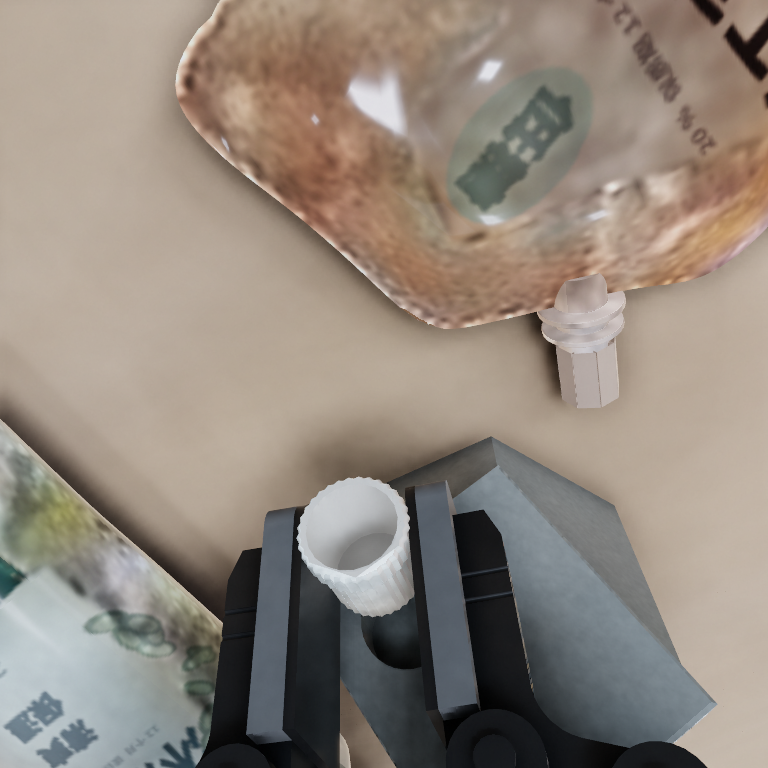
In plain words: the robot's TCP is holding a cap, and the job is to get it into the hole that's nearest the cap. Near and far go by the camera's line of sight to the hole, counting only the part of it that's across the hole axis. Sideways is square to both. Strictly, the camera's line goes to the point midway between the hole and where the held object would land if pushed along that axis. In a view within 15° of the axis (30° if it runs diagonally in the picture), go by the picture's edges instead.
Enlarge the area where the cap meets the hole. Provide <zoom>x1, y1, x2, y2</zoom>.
<zoom>330, 500, 540, 710</zoom>
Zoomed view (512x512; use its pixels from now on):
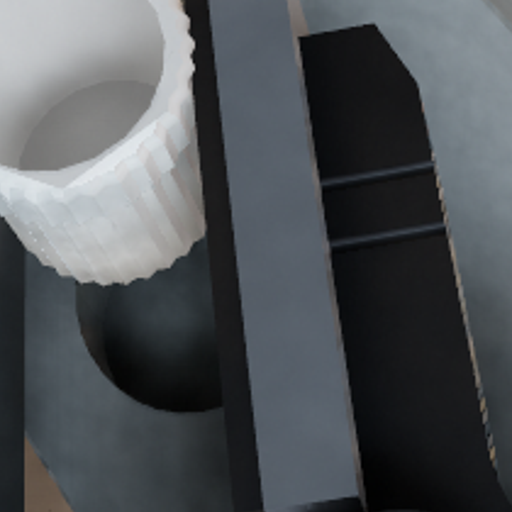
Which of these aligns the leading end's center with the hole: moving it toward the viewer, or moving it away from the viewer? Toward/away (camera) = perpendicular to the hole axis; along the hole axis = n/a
Toward
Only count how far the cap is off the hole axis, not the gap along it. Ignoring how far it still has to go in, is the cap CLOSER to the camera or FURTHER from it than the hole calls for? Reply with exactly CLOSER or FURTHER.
FURTHER
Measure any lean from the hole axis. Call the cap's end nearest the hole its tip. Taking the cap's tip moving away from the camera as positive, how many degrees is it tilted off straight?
-7°
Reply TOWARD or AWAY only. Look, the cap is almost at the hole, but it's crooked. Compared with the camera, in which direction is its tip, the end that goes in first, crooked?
TOWARD
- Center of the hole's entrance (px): x=186, y=293
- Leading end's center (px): x=118, y=179
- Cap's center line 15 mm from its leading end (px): x=64, y=83
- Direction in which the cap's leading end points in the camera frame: [0.22, 0.60, 0.77]
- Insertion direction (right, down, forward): [0.18, 0.52, 0.84]
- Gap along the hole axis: 15.6 mm
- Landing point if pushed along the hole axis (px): x=156, y=242
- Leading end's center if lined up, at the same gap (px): x=150, y=234
